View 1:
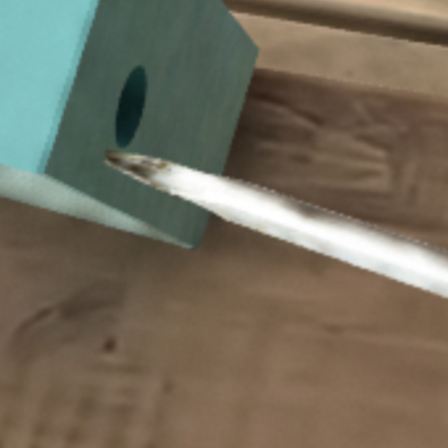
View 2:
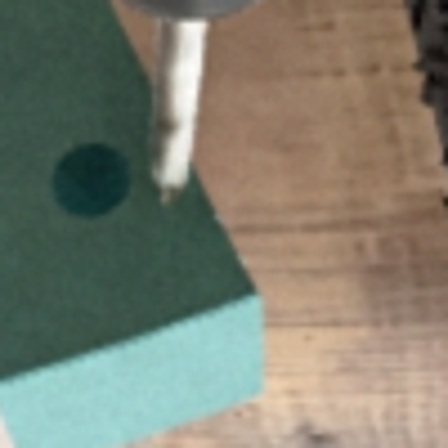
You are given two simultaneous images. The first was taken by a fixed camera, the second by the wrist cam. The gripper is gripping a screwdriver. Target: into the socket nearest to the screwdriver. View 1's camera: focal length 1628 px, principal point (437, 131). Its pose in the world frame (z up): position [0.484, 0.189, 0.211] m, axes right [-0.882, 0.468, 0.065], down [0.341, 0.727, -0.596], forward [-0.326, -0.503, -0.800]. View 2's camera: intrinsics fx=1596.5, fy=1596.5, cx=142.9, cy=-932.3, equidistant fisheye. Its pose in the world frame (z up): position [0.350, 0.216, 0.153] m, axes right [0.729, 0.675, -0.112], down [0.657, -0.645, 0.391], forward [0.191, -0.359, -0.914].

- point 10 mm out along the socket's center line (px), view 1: (217, 130)
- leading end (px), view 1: (105, 156)
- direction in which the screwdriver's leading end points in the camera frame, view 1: [-0.93, -0.31, 0.18]
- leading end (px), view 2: (166, 201)
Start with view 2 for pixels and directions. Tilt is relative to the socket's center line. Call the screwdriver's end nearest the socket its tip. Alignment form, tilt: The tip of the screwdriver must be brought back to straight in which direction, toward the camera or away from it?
The tip must be brought back 2° toward the camera.
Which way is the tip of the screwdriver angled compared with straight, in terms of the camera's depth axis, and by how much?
Away from the camera, 2°
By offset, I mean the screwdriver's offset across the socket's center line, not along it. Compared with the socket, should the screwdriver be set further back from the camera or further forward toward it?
Further back
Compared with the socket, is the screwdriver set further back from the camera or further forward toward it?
Further forward
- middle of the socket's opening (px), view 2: (91, 180)
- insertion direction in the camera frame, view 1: [-0.96, -0.25, 0.11]
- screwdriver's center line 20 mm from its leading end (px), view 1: (278, 217)
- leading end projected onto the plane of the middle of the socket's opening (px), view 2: (167, 204)
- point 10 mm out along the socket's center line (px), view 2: (83, 139)
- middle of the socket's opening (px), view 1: (131, 107)
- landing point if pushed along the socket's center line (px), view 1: (98, 154)
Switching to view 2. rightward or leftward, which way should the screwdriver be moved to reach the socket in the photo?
leftward
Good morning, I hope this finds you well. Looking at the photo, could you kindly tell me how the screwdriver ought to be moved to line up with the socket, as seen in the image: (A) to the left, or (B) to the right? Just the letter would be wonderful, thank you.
A
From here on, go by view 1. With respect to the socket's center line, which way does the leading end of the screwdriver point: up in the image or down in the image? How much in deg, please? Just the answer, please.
4° up
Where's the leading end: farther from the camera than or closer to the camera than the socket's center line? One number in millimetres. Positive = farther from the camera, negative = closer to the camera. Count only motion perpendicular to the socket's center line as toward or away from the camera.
-6.9
